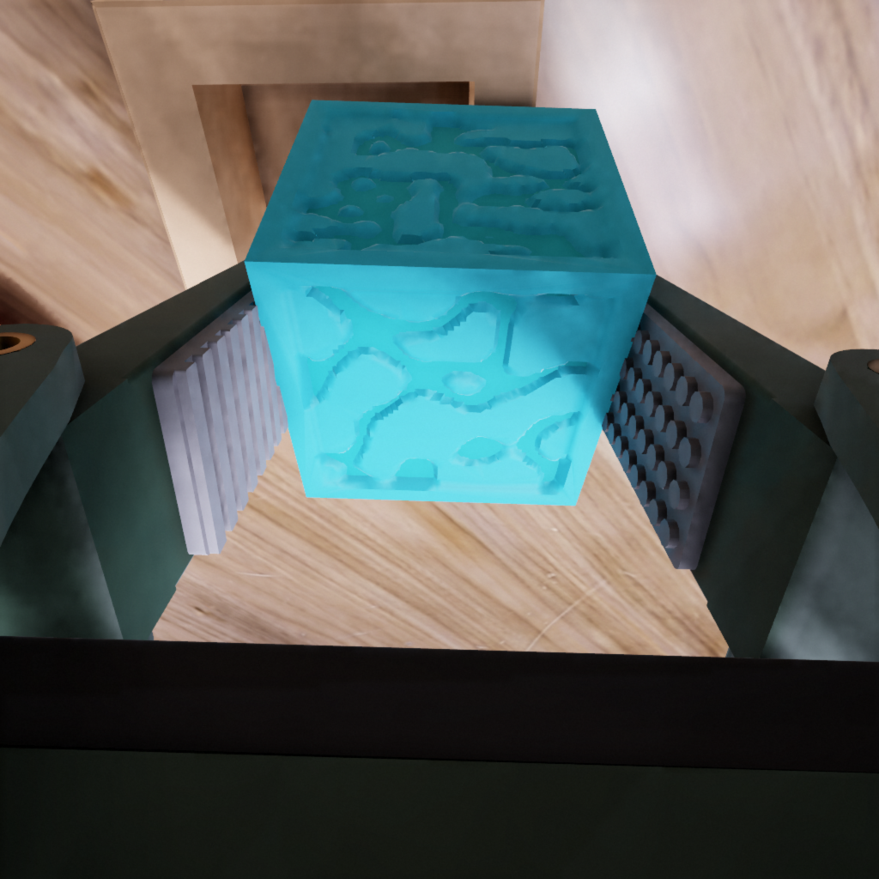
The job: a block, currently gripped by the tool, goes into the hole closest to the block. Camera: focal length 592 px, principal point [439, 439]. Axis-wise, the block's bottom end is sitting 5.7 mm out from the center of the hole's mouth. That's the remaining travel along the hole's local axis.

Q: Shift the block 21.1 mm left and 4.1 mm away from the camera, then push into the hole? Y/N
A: No. Tilt the block's rear end 8° towards the camera, pivoting on its leading end. Turn it 2° counterclockwise, as seen from its rear end. Then make that move, and slide it straight in.
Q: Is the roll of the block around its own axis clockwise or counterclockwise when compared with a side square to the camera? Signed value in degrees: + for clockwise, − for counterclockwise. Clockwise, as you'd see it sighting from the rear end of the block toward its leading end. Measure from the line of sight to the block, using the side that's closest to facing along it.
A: 1
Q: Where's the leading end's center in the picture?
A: [449, 234]
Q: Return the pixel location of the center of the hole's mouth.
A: [349, 222]
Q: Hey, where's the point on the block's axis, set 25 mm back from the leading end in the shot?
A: [447, 308]
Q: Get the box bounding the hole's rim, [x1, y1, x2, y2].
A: [191, 81, 474, 329]
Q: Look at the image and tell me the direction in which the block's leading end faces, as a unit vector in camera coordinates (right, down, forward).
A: [0.02, -0.76, 0.65]
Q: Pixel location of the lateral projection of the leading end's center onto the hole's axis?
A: [345, 233]
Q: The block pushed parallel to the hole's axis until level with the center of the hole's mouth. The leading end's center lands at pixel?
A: [448, 223]
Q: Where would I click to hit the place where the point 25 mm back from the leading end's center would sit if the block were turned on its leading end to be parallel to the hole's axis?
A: [449, 292]
